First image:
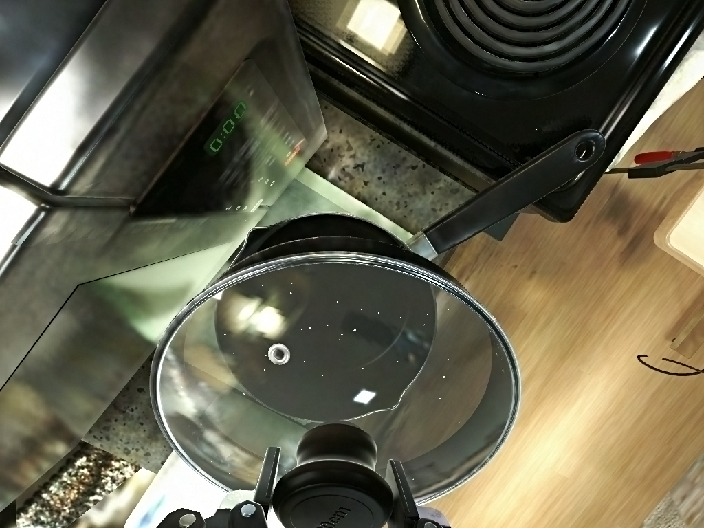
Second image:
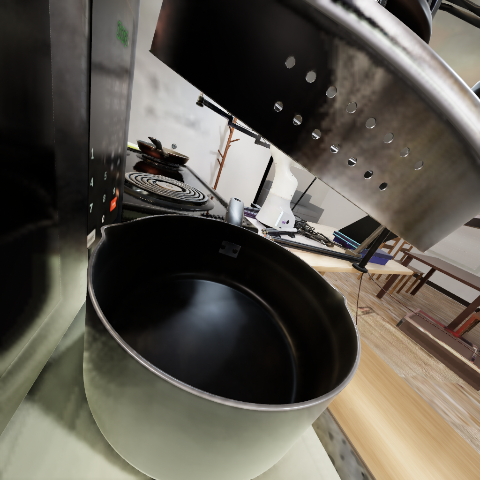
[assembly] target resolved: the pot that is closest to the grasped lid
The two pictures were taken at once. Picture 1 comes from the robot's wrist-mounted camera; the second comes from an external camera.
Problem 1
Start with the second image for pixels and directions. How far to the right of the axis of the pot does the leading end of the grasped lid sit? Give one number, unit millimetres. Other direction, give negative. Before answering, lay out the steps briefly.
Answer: Leading end at [291, 155], pot at [238, 265]
Gap along the axis ≈ 95.7 mm
Pushed straight in, it lands at [246, 262]
Its miss has a component of 6.0 px to the right
Scale that way ≈ 1.12 px/mm
Offset = 6.0 / 1.12 = 5.4 mm
=> 5.4
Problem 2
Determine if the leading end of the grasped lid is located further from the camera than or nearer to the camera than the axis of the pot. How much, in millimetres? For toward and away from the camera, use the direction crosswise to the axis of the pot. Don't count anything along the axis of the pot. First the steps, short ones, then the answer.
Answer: The second image: leading end at [291, 155], pot at [238, 265]
The first image: leading end at [339, 377], pot at [328, 323]
Let g be the gap along the axis, d the offset away from the second image's camera, and s the offset to the right in the second image
s ≈ 5.4 mm
In the second image it looks 89.1 mm out along the axis: 0.88 g + 0.48 d - 0.01 s = 89.1
In the first image it looks 11.9 mm across the axis (right is positive): 0.86 d + 0.5 s = 11.9
Solving: g = 95.5 mm, d = 10.7 mm
=> Further, 10.7 mm
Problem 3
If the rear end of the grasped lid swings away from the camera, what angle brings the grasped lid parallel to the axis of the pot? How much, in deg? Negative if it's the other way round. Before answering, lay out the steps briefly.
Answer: If it were straight, the grasped lid would be seen about 96° from end-on
It's seen about 89° from end-on
Its rear end leans 96 - 89 = 7° nearer to the camera, so its leading end points further from the camera
=> 7
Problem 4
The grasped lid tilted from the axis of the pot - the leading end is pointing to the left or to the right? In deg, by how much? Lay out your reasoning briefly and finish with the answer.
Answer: Leading end at [291, 155]
50 mm back along its center line: [344, 81]
If it were straight, that would be at [324, 75]
The difference has a component of 19.6 px to the right
At about 1.6 px/mm, that's 19.6 / 1.6 = 12.2 mm
Its rear end leans asin(12.2 / 50) = 14° that way, so its leading end points to the left
=> Left, 14°
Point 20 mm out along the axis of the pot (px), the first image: [327, 331]
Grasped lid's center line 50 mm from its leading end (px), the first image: [336, 450]
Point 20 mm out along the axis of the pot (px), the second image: [246, 245]
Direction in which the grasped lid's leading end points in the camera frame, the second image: [-0.53, 0.70, 0.47]
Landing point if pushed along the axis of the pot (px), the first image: [340, 324]
